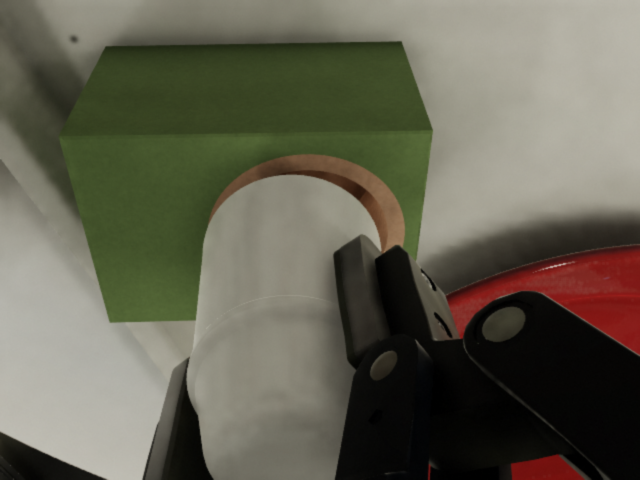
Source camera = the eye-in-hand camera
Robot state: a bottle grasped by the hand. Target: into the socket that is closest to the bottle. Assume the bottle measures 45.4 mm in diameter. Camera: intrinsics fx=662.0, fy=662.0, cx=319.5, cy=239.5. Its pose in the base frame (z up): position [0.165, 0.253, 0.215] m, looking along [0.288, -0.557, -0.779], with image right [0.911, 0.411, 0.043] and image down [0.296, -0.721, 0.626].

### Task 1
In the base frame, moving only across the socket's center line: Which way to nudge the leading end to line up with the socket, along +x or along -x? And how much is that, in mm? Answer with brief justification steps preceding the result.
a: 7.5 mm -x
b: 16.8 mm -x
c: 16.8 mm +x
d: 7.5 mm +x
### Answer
Move right ≈ 4.0 mm, along [0.91, 0.42, 0.00]
Move to the far side ≈ 9.1 mm, along [0.42, -0.91, 0.00]
x: 4.0 × 0.91 + 9.1 × 0.42 = 7.5 mm
Answer: d
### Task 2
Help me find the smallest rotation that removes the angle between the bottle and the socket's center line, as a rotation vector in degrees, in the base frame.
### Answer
[8, 5, 0]
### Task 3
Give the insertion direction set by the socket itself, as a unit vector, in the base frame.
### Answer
[0.00, 0.00, -1.00]
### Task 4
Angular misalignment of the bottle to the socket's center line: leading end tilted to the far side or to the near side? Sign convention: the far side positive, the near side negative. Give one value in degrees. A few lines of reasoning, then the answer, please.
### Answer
If it were straight, the bottle would be seen about 40° from end-on
It's seen about 31° from end-on
Its back end leans 40 - 31 = 9° to the near side, so its leading end points to the far side
Answer: 9
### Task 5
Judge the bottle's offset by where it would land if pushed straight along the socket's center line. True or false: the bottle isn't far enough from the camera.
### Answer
True
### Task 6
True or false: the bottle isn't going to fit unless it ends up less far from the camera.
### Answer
False
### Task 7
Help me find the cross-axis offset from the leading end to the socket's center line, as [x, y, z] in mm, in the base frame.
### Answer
[7.4, -6.6, 0.0]
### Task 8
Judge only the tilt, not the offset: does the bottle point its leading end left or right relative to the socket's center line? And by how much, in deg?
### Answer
Right, 1°
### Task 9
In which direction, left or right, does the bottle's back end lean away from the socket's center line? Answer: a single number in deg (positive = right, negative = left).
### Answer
-1
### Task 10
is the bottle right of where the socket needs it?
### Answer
no
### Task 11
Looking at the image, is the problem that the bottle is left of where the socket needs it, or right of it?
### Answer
It's left of it.
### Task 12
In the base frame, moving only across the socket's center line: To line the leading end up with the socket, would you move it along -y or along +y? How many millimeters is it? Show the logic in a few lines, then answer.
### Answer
Move right ≈ 4.0 mm, along [0.91, 0.42, 0.00]
Move to the far side ≈ 9.1 mm, along [0.42, -0.91, 0.00]
y: 4.0 × 0.42 + 9.1 × -0.91 = -6.6 mm
Answer: -y, 6.6 mm
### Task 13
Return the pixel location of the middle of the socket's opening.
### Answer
(306, 238)
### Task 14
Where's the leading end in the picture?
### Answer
(292, 254)
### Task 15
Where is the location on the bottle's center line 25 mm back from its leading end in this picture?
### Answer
(291, 311)
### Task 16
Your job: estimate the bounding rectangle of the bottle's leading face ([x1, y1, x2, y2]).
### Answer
[204, 173, 380, 325]
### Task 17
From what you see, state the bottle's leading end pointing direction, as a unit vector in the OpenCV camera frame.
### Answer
[-0.02, -0.50, 0.87]
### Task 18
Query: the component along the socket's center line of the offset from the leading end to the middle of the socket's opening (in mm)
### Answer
17.6 mm
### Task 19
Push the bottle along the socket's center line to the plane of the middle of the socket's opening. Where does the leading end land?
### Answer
(291, 213)
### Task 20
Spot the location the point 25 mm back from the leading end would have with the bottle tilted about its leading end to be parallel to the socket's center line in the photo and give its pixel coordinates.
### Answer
(293, 324)
